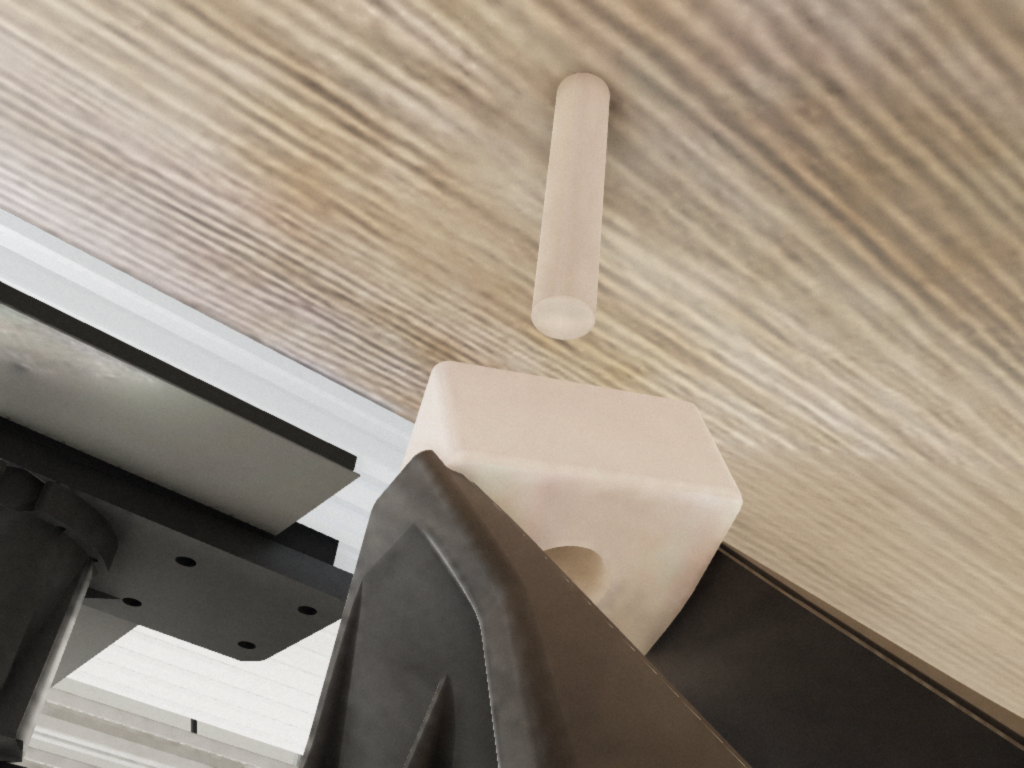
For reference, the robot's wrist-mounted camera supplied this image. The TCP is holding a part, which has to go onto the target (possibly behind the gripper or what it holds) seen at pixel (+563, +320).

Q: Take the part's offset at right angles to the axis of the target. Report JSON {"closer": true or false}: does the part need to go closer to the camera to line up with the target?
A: {"closer": false}

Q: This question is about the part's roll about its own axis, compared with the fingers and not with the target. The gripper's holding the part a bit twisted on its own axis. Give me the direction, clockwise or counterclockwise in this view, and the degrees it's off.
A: Counterclockwise, 10°

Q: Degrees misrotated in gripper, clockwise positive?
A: -10°

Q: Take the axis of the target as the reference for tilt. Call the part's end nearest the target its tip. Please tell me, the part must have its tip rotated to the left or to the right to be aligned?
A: To the right.

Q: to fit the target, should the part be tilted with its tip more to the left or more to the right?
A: right

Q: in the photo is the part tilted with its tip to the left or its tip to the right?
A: left

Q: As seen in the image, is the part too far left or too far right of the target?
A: Too far left

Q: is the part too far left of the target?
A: yes

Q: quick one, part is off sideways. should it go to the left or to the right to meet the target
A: to the right

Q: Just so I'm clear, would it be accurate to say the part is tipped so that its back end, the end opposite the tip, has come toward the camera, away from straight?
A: Yes

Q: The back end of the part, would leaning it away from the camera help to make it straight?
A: Yes
